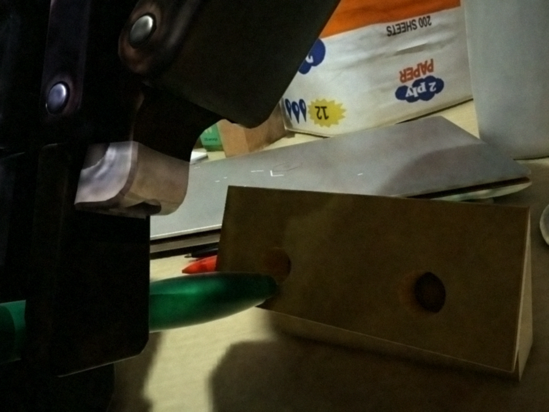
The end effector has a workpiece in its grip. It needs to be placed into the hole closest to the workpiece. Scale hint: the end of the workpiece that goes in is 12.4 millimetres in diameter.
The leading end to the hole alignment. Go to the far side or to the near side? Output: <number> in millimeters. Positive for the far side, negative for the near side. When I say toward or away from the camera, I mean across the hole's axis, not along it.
0.2

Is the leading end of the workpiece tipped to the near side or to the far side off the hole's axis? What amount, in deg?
1° to the far side

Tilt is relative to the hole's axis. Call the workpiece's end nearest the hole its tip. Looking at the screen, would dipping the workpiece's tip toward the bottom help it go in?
Yes

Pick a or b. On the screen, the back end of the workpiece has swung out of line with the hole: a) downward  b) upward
a
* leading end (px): (268, 286)
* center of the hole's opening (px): (274, 265)
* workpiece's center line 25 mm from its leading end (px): (224, 293)
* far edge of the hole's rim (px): (258, 265)
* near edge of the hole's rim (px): (290, 266)
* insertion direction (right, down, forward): [0.52, 0.15, 0.84]
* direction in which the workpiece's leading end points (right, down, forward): [0.50, 0.07, 0.86]
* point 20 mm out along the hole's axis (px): (241, 263)
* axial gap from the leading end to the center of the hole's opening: 3.9 mm
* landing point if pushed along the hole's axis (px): (274, 286)
